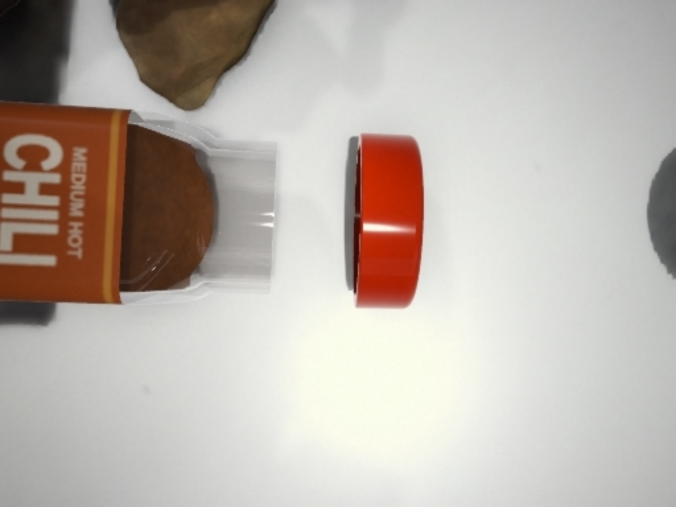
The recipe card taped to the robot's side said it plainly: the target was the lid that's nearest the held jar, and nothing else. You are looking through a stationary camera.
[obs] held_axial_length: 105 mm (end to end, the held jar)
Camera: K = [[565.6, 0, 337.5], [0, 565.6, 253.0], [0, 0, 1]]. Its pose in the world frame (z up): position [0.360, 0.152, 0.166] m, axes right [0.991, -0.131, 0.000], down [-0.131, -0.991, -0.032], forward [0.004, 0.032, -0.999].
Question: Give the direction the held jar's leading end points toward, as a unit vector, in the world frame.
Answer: [0.98, -0.17, -0.10]
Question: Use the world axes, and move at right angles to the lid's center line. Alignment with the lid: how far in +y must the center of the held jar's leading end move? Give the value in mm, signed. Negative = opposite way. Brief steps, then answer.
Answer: Move down in the image ≈ -0.1 mm, along [-0.16, -0.98, -0.09]
Move away from the camera ≈ 2.7 mm, along [0.02, 0.09, -1.00]
y: -0.1 × -0.98 + 2.7 × 0.09 = 0.3 mm
=> +0.3
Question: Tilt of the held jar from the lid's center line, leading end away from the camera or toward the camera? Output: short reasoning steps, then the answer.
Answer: If it were straight, the held jar would be seen about 97° from end-on
It's seen about 91° from end-on
Its back end leans 97 - 91 = 6° toward the camera, so its leading end points away from the camera
=> away
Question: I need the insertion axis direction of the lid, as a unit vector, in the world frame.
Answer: [0.99, -0.16, 0.00]
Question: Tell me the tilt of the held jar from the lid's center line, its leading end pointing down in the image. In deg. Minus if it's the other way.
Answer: +1
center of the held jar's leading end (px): (274,219)
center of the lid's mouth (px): (357,221)
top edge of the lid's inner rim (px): (359,144)
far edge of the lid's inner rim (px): (355,221)
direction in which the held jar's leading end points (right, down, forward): [0.99, 0.04, 0.10]
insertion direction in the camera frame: [1.00, 0.03, 0.00]
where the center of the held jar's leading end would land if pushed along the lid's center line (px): (358,221)
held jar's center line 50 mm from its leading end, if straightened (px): (75,213)
